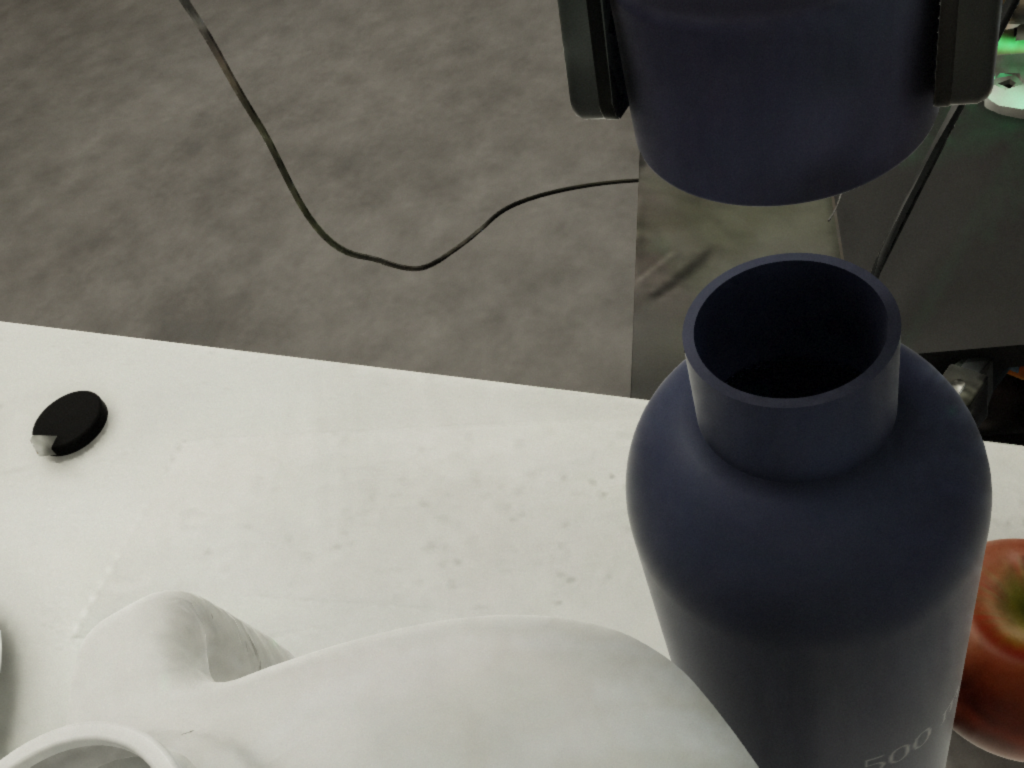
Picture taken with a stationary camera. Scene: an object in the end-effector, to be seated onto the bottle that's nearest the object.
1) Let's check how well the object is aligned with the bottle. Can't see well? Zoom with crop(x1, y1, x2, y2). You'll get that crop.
crop(414, 0, 1024, 610)
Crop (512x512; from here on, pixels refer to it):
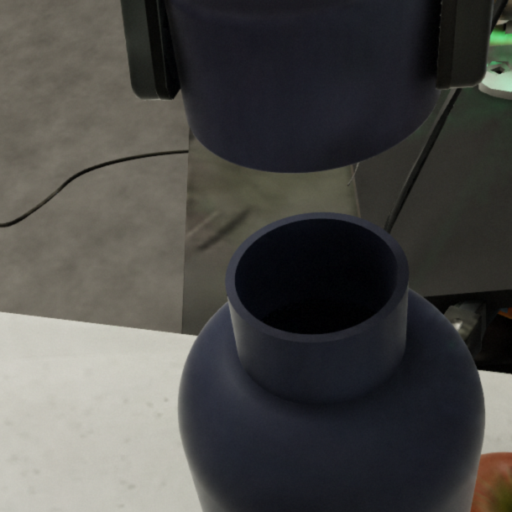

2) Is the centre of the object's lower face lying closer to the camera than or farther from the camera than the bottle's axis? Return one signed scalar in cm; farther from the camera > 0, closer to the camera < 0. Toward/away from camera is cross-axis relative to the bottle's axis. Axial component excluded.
0.39

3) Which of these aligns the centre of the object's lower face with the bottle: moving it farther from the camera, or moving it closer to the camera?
closer
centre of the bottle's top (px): [314, 273]
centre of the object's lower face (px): [308, 94]
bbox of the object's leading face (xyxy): [186, 24, 441, 176]
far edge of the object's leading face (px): [303, 27]
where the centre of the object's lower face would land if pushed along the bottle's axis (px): [318, 259]
